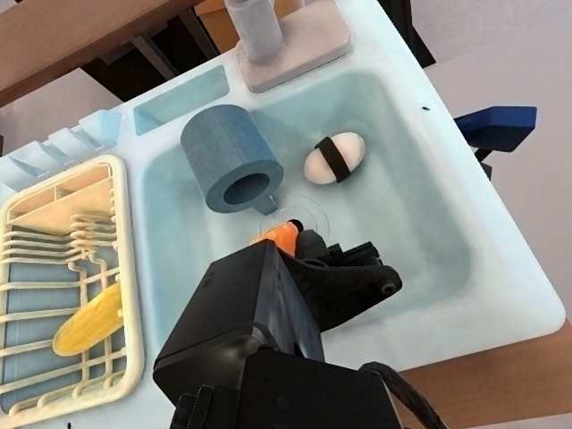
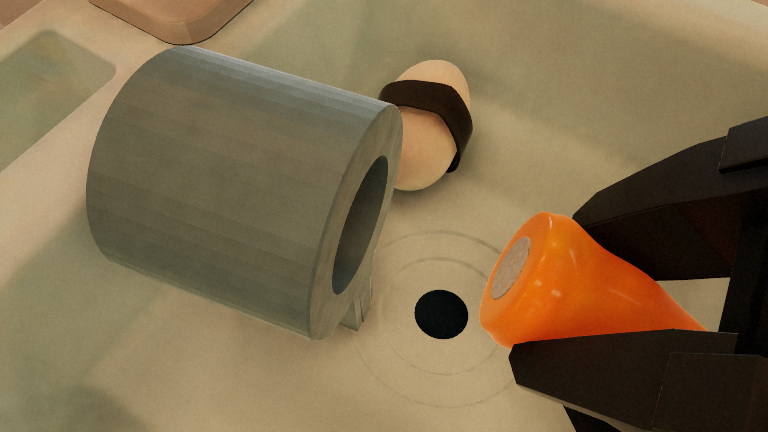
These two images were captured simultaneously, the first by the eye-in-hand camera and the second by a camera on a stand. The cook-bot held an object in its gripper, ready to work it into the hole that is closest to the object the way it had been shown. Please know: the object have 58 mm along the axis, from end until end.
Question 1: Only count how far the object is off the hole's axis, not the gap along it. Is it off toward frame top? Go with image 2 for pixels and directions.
Yes
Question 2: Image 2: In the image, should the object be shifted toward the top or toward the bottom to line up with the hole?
Toward the bottom
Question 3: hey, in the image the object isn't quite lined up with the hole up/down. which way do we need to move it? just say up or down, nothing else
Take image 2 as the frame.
down
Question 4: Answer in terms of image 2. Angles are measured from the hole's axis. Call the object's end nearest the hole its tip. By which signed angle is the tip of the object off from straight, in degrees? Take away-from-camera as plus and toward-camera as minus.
-13°
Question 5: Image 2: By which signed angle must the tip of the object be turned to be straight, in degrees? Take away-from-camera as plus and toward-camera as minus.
+13°
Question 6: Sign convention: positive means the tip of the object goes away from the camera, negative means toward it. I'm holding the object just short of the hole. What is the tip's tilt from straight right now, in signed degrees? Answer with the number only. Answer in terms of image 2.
-13
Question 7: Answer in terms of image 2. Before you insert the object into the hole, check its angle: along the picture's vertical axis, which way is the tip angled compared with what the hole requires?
Up
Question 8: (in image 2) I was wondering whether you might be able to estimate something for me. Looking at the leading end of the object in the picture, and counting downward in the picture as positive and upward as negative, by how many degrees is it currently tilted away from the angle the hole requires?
-10°
